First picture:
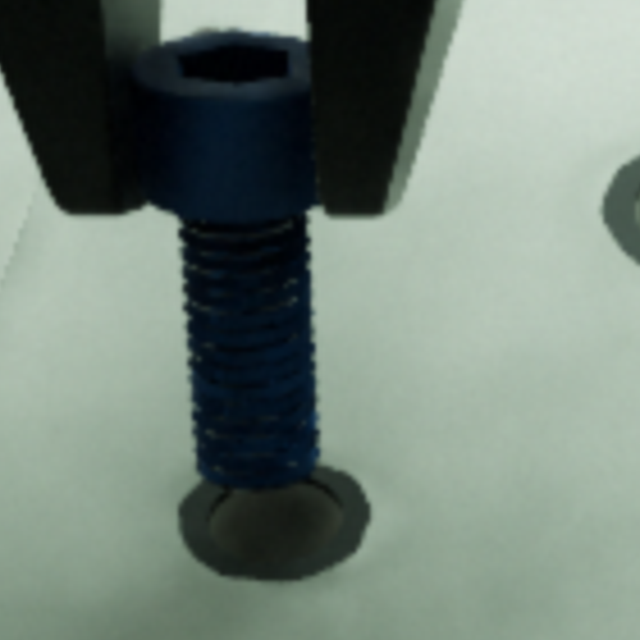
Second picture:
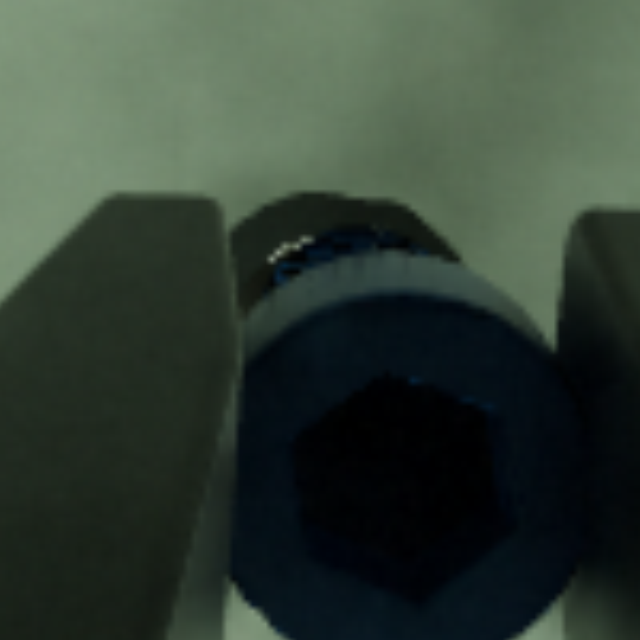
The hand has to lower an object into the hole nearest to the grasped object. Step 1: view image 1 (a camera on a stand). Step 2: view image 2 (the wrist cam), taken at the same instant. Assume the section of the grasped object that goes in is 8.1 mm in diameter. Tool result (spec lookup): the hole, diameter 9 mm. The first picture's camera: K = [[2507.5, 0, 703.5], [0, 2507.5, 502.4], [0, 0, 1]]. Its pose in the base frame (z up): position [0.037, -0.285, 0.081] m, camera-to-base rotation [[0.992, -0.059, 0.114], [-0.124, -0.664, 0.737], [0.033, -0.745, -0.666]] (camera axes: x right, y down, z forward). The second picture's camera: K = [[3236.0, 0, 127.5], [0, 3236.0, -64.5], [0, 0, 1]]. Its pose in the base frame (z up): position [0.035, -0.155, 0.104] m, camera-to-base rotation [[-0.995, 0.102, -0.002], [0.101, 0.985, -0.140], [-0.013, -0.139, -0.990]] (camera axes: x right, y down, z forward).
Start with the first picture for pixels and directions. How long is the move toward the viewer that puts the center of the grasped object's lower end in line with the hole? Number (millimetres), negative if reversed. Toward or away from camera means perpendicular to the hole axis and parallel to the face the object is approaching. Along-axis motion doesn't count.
-0.6
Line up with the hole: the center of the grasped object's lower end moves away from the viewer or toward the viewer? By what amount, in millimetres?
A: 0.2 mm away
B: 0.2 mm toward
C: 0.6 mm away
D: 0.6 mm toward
C
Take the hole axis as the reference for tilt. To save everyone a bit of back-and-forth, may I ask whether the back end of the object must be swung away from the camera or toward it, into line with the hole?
Toward
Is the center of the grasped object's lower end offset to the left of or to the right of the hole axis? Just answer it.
left
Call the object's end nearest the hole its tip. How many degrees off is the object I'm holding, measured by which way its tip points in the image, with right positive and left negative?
-3°
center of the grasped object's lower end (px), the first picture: (258, 466)
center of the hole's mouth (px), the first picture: (275, 517)
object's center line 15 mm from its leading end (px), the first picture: (245, 259)
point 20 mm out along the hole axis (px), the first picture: (249, 280)
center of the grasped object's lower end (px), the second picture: (357, 322)
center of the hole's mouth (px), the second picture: (336, 342)
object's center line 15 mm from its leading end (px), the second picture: (378, 400)
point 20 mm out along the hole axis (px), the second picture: (364, 334)
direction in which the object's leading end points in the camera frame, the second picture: [0.02, -0.07, 1.00]
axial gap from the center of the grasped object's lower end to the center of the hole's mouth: 5.2 mm
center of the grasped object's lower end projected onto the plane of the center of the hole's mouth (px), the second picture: (350, 324)
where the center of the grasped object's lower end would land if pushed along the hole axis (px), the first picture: (265, 524)
